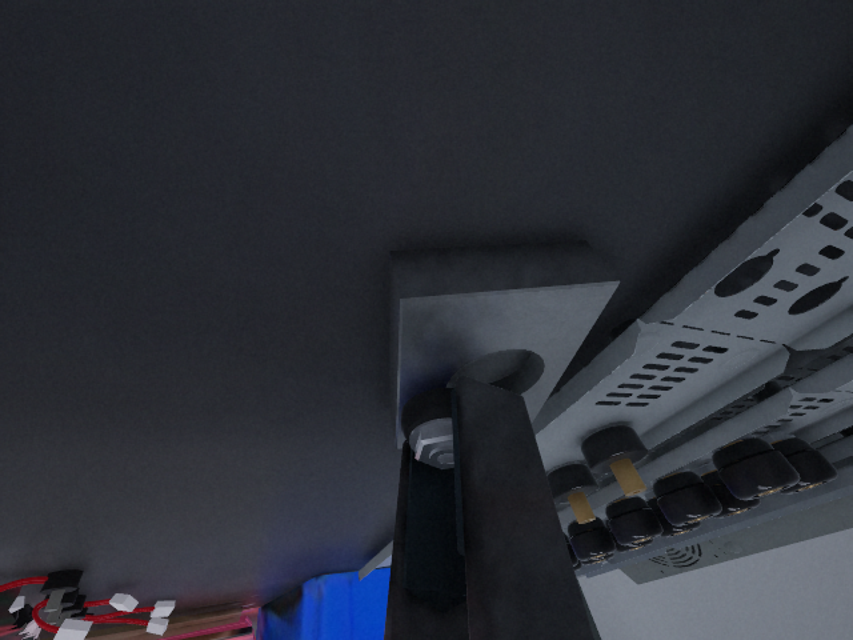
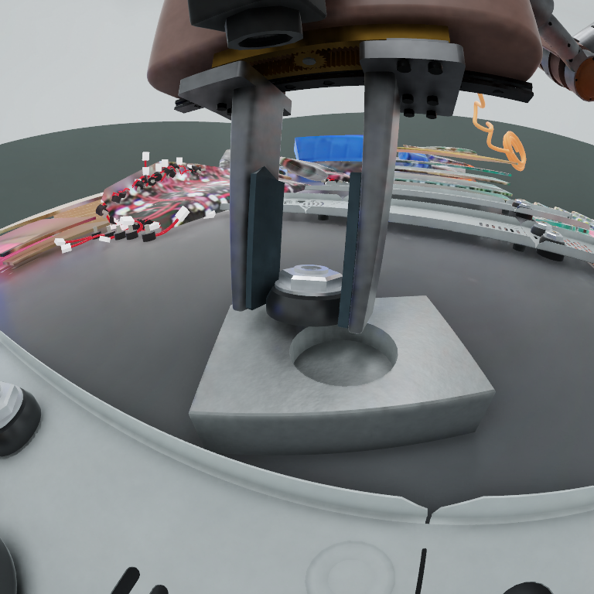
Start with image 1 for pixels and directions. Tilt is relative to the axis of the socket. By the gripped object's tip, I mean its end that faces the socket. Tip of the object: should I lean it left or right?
Left.

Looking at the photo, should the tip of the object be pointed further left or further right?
It should be pointed further left.

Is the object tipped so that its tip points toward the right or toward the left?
Its tip points toward the right.

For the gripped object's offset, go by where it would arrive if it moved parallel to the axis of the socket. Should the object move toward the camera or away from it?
toward

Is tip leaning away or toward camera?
away

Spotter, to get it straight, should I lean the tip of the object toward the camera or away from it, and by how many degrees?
Toward the camera, 8°

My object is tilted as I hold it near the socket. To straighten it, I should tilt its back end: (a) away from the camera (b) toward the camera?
a

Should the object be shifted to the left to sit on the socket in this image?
No
